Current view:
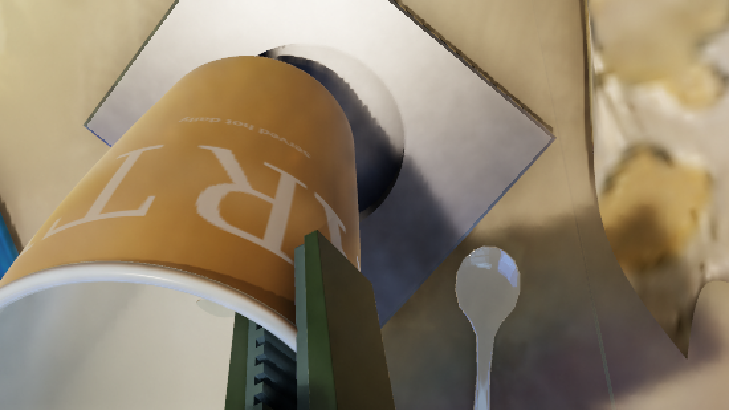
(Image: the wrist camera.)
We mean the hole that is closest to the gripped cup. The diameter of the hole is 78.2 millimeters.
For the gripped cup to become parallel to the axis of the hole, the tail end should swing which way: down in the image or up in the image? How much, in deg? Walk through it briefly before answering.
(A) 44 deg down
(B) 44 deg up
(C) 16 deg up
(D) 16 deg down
Leading end at (256, 144)
50 mm back along its center line: (227, 221)
If it were straight, that would be at (222, 180)
The difference has a component of 43.1 px down in the image
At about 3.06 px/mm, that's 43.1 / 3.06 = 14.1 mm
Its tail end leans asin(14.1 / 50) = 16° that way, so its leading end points up in the image
So: C

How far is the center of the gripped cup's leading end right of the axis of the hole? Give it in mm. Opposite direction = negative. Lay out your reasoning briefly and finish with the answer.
Leading end at (256, 144), hole at (306, 142)
Gap along the axis ≈ 10.2 mm
Pushed straight in, it lands at (261, 139)
Its miss has a component of 44.2 px left
Scale that way ≈ 2.49 px/mm
Offset = 44.2 / 2.49 = 17.8 mm
So: -17.8
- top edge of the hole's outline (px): (304, 43)
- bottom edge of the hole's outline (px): (307, 235)
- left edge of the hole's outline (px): (209, 140)
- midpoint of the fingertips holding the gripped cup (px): (307, 279)
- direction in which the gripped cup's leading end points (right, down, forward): [0.05, -0.46, 0.89]
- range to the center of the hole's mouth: 26.8 cm
